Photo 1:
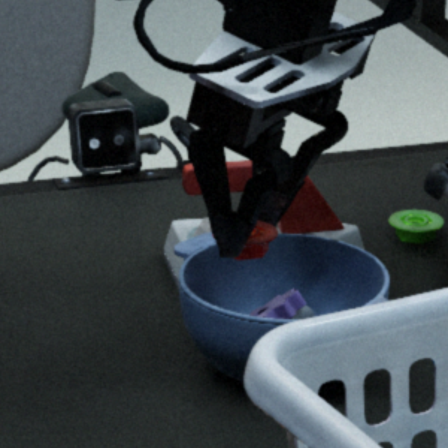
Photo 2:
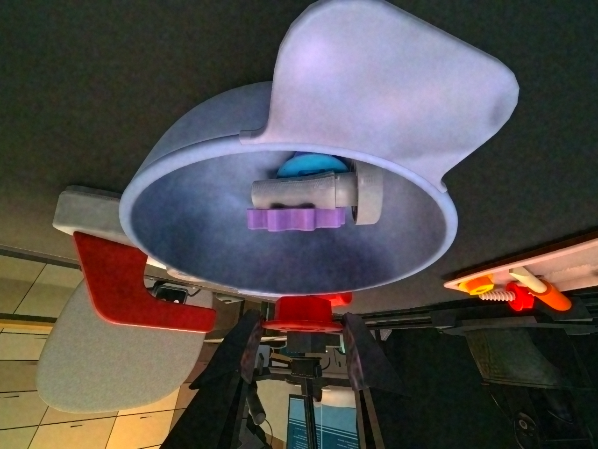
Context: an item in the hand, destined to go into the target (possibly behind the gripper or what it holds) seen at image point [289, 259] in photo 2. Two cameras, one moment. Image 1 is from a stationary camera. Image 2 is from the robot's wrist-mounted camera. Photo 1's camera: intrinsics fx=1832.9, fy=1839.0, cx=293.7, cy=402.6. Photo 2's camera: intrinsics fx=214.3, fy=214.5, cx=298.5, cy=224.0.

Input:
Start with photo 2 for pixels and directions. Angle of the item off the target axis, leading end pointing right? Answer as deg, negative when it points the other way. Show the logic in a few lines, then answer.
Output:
Leading end at [302, 300]
10 mm back along its center line: [302, 323]
If it were straight, that would be at [302, 323]
The difference has a component of 0.1 px left
At about 2.18 px/mm, that's 0.1 / 2.18 = 0.0 mm
Its tail end leans asin(0.0 / 10) = 0° that way
=> 0
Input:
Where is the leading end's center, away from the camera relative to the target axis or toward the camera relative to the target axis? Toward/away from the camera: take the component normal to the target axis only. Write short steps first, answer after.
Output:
Photo 2: leading end at [302, 300], target at [289, 259]
Photo 1: leading end at [245, 251], target at [284, 275]
Let g be the gap along the axis, d the offset away from photo 2's camera, and s the offset to the right in photo 2
s ≈ 6.4 mm
In photo 2 it looks 19.2 mm out along the axis: 0.93 g + 0.37 d - 0.01 s = 19.2
In photo 1 it looks -22.4 mm across the axis (right is positive): -0.87 d - 0.49 s = -22.4
Solving: g = 11.9 mm, d = 22.1 mm
=> Away
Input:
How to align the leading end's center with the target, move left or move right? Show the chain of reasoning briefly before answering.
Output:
Leading end at [302, 300], target at [289, 259]
Gap along the axis ≈ 12.0 mm
Pushed straight in, it lands at [303, 276]
Its miss has a component of 13.8 px right
Scale that way ≈ 2.15 px/mm
Offset = 13.8 / 2.15 = 6.4 mm
=> Left
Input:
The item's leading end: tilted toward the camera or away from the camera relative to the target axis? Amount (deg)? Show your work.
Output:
If it were straight, the item would be seen about 79° from end-on
It's seen about 80° from end-on
Its tail end leans 80 - 79 = 1° away from the camera, so its leading end points toward the camera
=> Toward, 1°
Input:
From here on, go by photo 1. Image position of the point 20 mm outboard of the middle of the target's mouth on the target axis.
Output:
[285, 242]
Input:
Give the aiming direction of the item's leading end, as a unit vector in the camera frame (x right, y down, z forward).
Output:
[0.00, 0.89, 0.46]
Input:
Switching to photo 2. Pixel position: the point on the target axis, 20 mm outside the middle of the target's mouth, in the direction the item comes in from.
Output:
[287, 310]
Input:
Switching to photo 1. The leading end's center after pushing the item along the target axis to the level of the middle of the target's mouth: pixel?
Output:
[245, 271]
